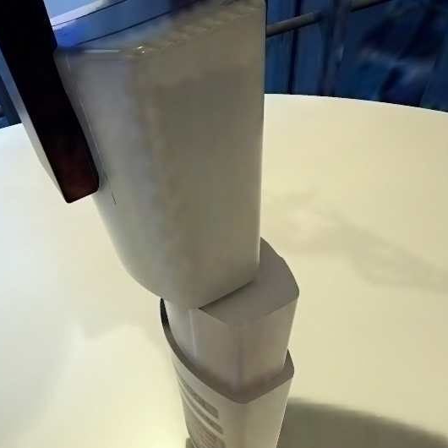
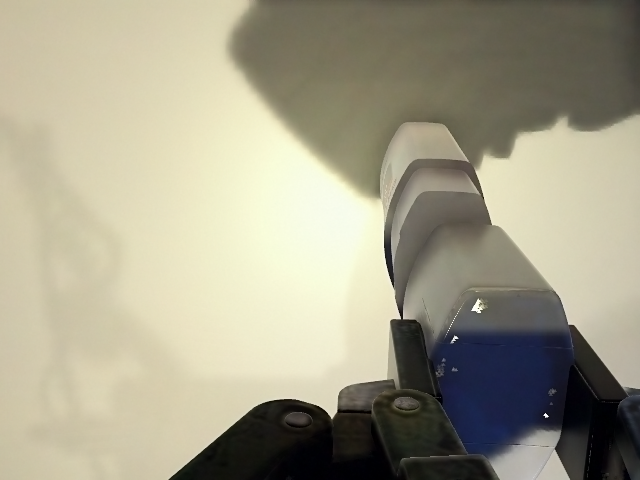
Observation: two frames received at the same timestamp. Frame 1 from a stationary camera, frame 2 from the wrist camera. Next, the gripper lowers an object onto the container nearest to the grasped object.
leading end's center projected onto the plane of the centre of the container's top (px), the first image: (176, 245)
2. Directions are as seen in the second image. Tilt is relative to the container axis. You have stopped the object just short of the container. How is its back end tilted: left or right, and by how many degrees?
Right, 3°
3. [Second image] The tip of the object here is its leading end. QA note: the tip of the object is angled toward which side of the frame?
Left
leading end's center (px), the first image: (175, 239)
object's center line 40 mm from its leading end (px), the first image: (133, 44)
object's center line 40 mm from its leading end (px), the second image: (494, 385)
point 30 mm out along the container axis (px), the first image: (209, 123)
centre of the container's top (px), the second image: (443, 268)
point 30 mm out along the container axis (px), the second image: (456, 315)
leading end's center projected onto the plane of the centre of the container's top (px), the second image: (460, 305)
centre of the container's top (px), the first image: (215, 258)
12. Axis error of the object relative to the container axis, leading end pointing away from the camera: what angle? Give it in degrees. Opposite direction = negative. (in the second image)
-1
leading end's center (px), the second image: (460, 308)
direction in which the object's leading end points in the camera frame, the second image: [0.01, -0.31, 0.95]
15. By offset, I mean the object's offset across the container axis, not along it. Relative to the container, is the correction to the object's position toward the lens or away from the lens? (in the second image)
Toward the lens
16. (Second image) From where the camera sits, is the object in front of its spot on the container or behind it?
behind
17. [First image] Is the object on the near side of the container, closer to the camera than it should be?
No
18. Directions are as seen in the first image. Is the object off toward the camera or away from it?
away
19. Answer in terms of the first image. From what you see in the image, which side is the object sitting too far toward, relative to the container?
The left
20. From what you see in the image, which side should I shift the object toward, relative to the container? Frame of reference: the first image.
The right
